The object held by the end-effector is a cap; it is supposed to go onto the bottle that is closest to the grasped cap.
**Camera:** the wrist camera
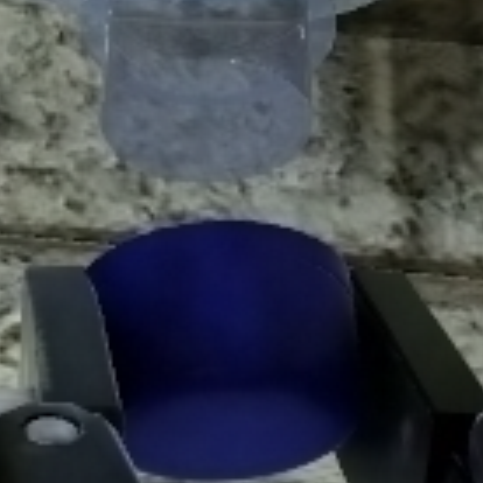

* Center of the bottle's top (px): (204, 124)
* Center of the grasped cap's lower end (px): (210, 289)
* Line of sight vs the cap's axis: 60 deg
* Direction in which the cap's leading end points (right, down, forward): [0.00, -0.85, 0.52]
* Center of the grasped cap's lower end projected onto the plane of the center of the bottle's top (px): (212, 135)
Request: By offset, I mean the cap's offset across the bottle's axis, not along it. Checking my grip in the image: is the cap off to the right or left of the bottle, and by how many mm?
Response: Right, 0.9 mm
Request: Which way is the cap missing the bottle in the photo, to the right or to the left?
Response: It's missing it to the right.
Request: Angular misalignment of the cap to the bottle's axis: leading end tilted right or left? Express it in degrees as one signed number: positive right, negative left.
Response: -5
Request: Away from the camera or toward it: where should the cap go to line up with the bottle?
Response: Toward it
